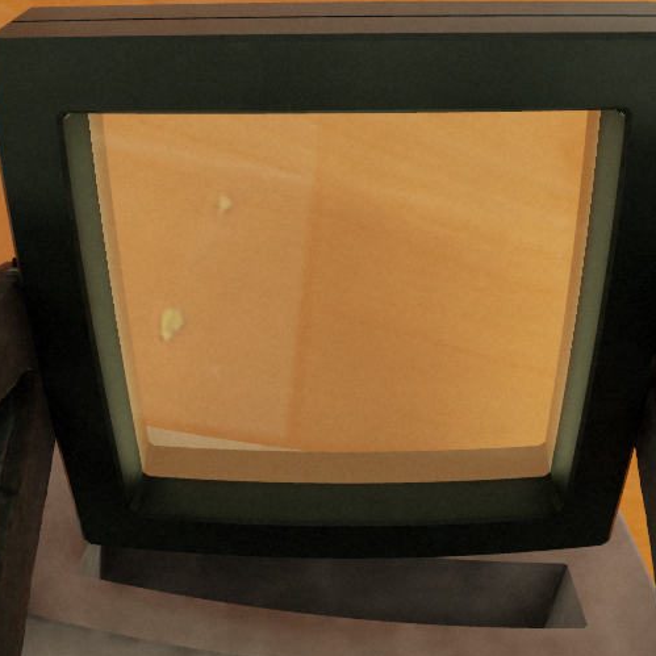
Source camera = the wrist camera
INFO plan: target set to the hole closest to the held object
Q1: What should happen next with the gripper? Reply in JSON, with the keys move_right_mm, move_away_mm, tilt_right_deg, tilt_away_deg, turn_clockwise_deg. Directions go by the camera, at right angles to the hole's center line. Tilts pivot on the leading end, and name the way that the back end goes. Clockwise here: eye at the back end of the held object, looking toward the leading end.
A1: {"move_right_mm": 0.3, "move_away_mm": 0.5, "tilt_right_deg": 7, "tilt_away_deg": 11, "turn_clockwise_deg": 1}
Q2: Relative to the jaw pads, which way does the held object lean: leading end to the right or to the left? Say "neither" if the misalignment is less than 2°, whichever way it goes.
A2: neither
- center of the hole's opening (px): (336, 581)
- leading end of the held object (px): (346, 524)
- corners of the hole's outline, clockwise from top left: (102, 511), (566, 563), (588, 628), (74, 573)
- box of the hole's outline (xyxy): [74, 511, 588, 628]
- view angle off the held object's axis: 42°
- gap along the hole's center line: 11.4 mm
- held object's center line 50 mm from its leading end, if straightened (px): (408, 175)
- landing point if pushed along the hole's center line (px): (334, 583)
